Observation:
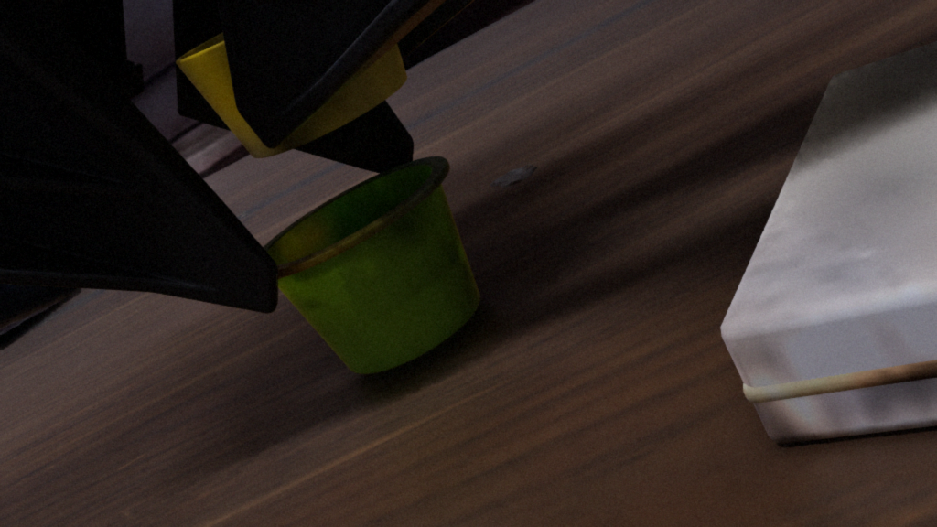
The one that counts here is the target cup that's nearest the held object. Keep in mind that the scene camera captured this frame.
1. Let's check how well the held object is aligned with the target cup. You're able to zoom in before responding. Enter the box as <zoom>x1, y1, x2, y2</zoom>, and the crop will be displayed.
<zoom>170, 0, 540, 370</zoom>
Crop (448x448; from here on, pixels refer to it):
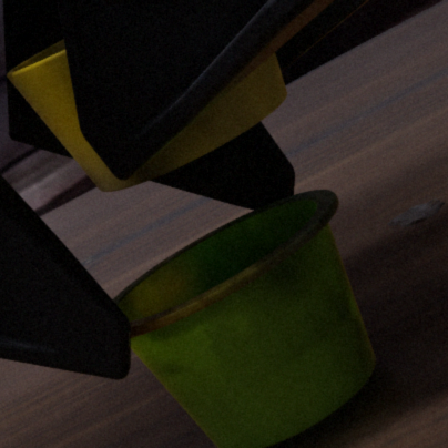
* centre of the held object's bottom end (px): x=193, y=140
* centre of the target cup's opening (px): x=213, y=257
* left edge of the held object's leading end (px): x=99, y=190
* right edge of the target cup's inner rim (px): x=314, y=201
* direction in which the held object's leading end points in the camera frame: [0.43, 0.84, 0.34]
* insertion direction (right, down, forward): [0.46, 0.84, 0.29]
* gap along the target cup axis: 22.3 mm
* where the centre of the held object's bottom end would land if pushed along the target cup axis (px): x=247, y=235
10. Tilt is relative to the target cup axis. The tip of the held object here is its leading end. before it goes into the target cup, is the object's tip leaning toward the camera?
no
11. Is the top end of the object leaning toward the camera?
Yes
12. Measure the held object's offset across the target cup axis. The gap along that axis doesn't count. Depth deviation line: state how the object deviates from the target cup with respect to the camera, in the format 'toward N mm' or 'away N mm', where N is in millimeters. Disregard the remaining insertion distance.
away 3.0 mm
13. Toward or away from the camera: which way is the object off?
Away from the camera
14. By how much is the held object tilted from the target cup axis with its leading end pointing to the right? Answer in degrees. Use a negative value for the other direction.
-1.5
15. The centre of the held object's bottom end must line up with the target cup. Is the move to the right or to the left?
left
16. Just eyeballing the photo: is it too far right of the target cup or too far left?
It's too far right.
